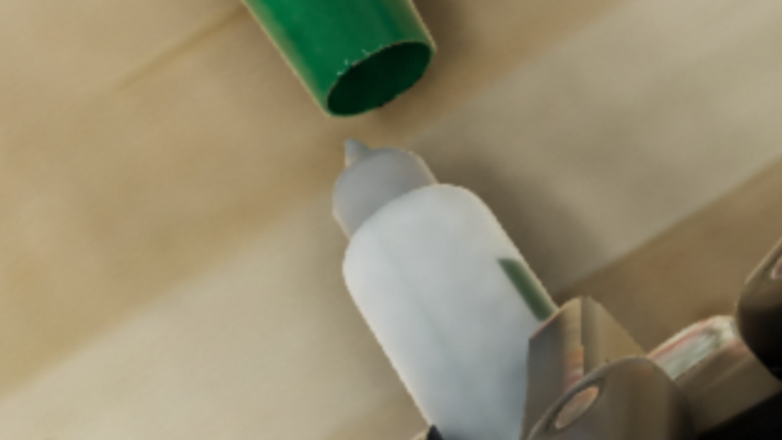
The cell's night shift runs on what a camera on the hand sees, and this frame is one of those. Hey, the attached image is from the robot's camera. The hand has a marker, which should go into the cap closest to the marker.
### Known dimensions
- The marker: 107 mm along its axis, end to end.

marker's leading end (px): (348, 141)
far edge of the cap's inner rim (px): (390, 99)
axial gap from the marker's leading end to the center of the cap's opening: 4.6 mm
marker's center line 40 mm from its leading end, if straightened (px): (528, 437)
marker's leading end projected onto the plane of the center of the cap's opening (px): (329, 109)
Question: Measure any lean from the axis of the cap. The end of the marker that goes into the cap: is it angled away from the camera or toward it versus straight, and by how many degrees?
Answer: Away from the camera, 13.8°
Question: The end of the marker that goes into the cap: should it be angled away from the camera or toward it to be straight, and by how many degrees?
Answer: Toward the camera, 13.8°
